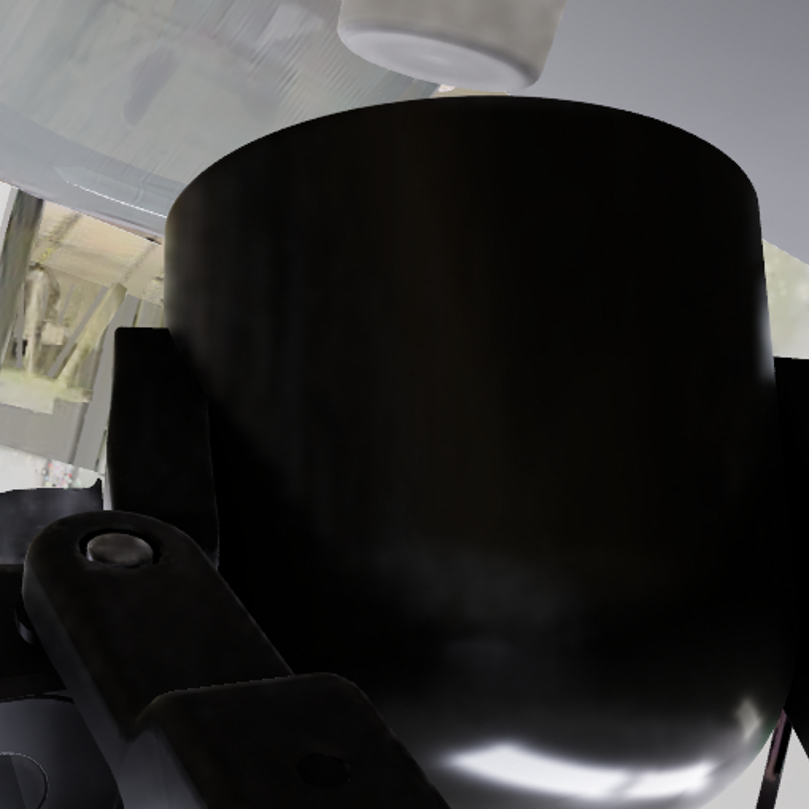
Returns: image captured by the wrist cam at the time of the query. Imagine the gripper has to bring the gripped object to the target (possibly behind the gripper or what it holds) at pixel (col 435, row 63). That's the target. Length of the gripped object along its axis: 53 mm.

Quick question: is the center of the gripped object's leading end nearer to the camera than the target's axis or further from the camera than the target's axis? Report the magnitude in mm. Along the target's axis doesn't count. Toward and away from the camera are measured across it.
further, 10.7 mm

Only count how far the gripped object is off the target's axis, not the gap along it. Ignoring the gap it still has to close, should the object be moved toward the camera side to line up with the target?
Yes

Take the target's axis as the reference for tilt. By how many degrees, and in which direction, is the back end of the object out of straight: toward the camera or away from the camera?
18.1°, toward the camera

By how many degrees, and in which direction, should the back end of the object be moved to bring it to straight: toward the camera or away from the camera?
18.1°, away from the camera

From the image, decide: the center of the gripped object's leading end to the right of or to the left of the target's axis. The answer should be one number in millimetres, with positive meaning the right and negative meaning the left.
5.4

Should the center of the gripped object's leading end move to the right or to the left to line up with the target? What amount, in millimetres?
left, 5.4 mm

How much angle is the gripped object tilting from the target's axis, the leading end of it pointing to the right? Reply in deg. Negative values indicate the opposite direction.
-14.7

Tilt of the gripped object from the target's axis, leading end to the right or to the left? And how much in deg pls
left, 14.7°
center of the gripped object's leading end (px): (455, 237)
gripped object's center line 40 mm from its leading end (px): (472, 682)
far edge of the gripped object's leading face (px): (444, 346)
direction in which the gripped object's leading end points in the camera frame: [0.03, -0.92, 0.38]
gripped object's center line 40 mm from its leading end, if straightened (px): (342, 673)
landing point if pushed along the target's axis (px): (489, 103)
